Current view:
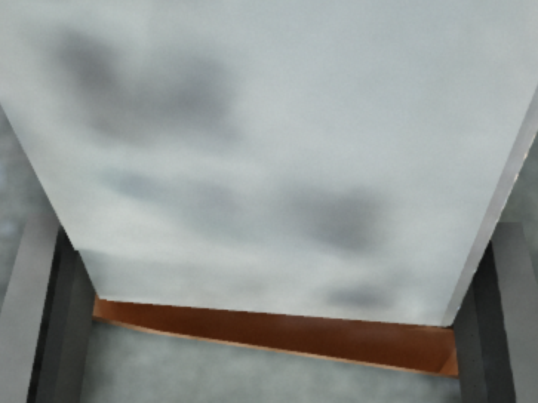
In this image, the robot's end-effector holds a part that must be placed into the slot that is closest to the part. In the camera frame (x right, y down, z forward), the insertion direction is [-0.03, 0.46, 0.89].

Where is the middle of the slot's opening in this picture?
[277, 325]
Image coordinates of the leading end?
[275, 305]
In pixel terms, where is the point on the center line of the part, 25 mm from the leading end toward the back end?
[269, 213]
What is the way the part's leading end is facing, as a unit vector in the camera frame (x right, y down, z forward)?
[0.02, 0.47, 0.88]
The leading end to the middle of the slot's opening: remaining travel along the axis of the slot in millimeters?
3.5 mm
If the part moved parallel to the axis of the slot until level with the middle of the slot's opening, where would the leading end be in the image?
[274, 315]
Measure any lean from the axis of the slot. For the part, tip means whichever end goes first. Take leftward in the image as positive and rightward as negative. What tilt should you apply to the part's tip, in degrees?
3°
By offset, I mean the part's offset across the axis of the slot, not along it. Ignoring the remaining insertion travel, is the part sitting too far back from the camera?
Yes.
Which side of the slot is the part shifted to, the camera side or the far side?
The far side, 1.5 mm.
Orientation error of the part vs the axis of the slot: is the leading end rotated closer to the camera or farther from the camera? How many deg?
1 degree closer
